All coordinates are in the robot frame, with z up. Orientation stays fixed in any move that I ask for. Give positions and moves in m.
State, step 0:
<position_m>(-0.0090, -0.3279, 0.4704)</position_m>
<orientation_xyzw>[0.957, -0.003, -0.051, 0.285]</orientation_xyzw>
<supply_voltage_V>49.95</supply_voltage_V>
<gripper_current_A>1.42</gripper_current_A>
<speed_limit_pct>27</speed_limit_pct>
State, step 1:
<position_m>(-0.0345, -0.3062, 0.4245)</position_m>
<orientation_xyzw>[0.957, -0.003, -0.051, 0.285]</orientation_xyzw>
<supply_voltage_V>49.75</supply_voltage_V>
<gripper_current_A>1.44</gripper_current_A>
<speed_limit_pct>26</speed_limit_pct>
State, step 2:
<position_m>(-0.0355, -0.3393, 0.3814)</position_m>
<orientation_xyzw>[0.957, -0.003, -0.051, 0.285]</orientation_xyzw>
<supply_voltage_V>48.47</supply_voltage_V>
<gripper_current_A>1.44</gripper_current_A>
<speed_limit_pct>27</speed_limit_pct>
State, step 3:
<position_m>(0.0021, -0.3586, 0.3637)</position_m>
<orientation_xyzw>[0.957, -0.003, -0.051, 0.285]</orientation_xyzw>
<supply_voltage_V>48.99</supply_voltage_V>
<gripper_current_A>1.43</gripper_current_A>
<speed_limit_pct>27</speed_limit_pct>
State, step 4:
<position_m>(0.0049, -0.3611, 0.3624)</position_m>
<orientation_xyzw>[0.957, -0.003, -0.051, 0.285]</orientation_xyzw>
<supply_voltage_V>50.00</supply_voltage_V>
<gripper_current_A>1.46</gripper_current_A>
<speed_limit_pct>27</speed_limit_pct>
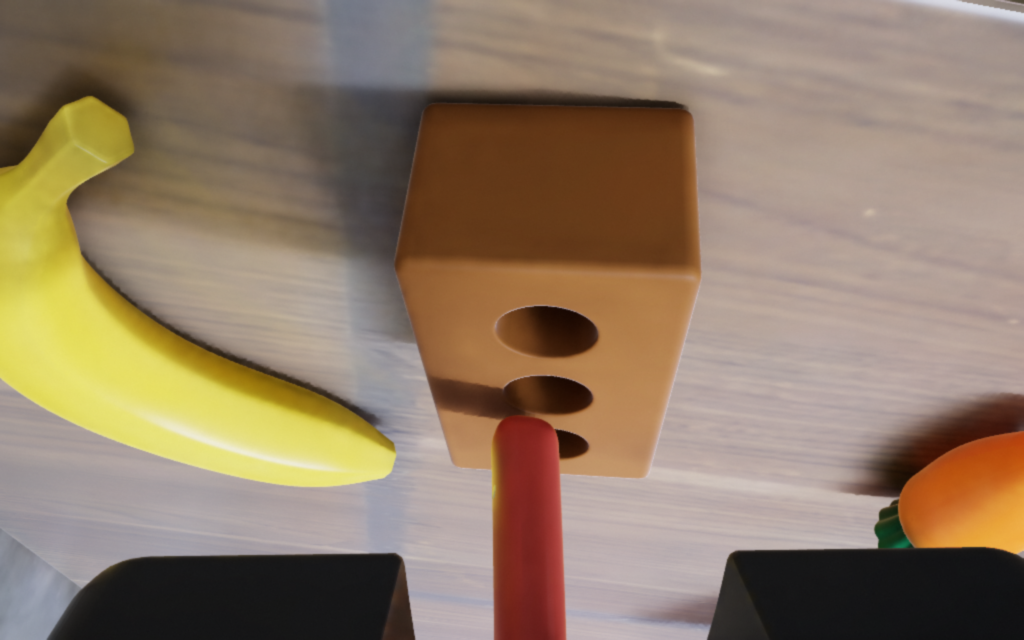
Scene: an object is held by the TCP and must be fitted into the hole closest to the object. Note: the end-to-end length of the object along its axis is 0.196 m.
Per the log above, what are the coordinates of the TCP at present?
(0.0049, -0.3611, 0.3624)
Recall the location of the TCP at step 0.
(-0.0090, -0.3279, 0.4704)
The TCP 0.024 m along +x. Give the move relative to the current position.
(0.0240, 0.0000, 0.0000)
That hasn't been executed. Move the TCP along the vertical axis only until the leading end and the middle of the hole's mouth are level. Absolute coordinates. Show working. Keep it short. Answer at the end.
Now at (0.0049, -0.3611, 0.3624)
Move by (0.0000, 0.0000, -0.0042)
x: 0.0049 + 0.0000 = 0.0049
y: -0.3611 + 0.0000 = -0.3611
z: 0.3624 - 0.0042 = 0.3582
Final answer: (0.0049, -0.3611, 0.3582)
